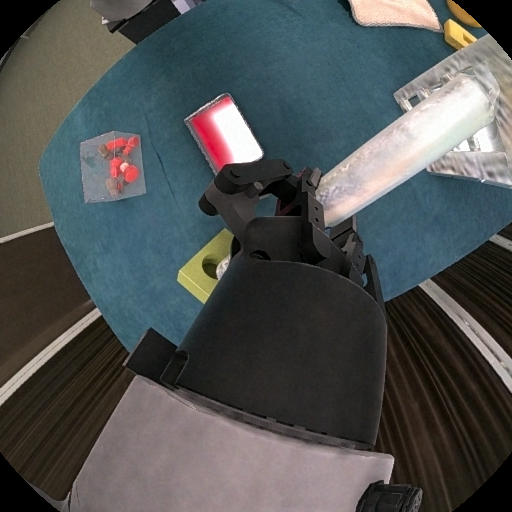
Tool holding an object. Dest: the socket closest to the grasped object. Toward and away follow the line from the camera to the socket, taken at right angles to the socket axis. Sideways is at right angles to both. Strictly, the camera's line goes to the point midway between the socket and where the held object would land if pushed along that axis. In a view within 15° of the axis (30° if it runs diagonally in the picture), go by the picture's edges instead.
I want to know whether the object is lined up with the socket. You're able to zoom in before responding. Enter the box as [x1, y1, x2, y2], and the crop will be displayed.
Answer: [190, 230, 290, 330]
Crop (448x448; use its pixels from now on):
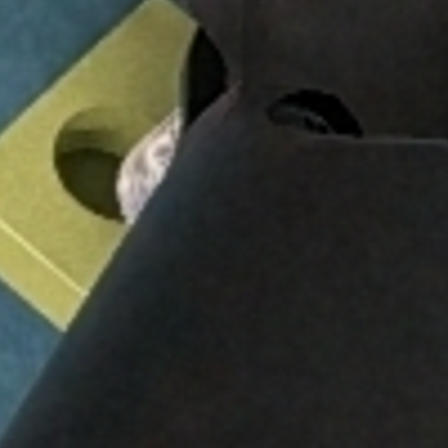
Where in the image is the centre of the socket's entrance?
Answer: (117, 161)
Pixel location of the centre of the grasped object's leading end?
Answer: (171, 199)
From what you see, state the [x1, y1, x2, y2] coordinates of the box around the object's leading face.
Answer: [116, 142, 224, 258]
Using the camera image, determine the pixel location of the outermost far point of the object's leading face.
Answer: (195, 155)
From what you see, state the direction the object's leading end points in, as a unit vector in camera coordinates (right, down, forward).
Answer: [-0.58, 0.41, 0.71]
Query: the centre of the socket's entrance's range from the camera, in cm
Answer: 28.5 cm
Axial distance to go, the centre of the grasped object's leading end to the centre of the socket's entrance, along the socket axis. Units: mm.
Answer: Hard to tell at this size: about 0 to 19 mm. A closer look would help.
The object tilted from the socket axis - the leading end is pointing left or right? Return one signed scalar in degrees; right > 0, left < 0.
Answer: -12
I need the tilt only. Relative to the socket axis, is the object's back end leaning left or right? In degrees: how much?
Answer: right, 12°
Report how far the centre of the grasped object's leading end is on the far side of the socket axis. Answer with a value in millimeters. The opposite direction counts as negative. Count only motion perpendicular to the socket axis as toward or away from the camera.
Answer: -5
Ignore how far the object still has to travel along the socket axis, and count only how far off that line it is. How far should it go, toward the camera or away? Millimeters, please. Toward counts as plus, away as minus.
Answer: -5 mm
